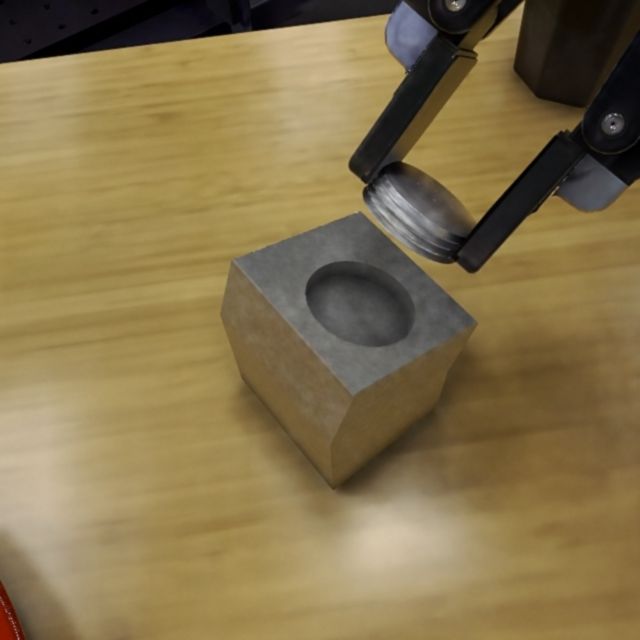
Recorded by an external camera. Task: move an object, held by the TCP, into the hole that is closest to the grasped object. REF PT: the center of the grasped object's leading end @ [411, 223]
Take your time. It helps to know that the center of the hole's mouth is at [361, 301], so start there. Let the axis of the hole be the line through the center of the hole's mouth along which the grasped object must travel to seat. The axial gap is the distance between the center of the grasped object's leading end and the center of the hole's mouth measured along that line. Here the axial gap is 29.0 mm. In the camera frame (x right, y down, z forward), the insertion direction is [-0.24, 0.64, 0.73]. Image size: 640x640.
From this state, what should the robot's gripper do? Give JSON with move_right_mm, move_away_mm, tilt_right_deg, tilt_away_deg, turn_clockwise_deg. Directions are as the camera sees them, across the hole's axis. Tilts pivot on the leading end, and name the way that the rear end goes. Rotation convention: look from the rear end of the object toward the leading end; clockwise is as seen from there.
{"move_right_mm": -3.7, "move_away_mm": -4.2, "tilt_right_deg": -13, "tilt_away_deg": -15, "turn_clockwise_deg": 0}
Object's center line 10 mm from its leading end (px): [434, 193]
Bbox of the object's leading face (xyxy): [362, 184, 458, 263]
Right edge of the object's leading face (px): [458, 257]
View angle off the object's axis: 70 degrees
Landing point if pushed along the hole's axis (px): [377, 297]
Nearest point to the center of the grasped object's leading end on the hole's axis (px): [393, 226]
